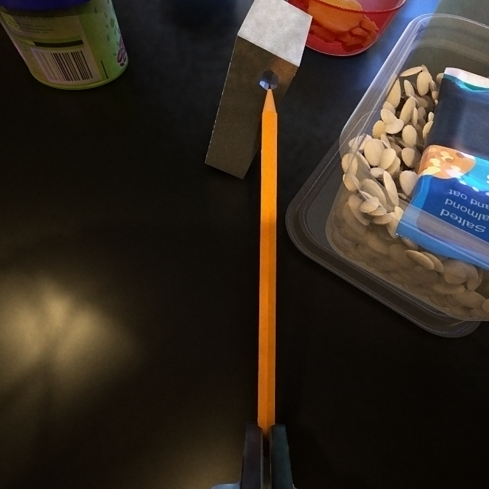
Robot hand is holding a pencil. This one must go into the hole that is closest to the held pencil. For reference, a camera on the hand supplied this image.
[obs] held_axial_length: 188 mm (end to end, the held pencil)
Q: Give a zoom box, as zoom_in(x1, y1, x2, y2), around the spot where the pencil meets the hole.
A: zoom_in(210, 60, 320, 170)
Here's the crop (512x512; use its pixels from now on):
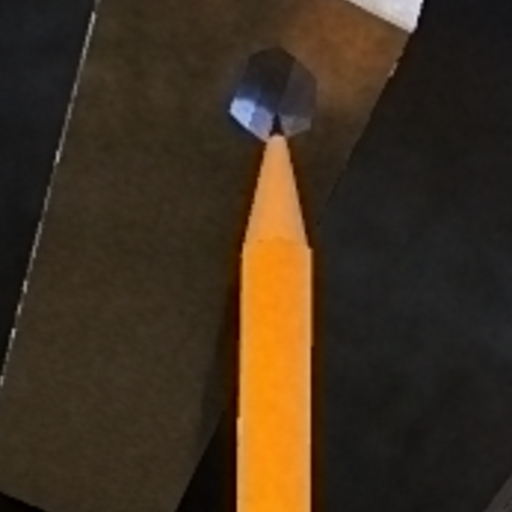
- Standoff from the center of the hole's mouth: 3 mm
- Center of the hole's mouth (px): (272, 95)
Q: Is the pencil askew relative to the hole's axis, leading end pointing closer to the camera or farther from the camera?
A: Closer
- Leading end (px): (277, 114)
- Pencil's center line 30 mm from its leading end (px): (274, 391)
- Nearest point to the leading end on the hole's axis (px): (267, 111)
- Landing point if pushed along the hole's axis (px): (282, 99)
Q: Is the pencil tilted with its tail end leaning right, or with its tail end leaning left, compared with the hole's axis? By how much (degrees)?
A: Right, 17 deg
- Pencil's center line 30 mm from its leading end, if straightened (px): (212, 304)
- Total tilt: 25 deg
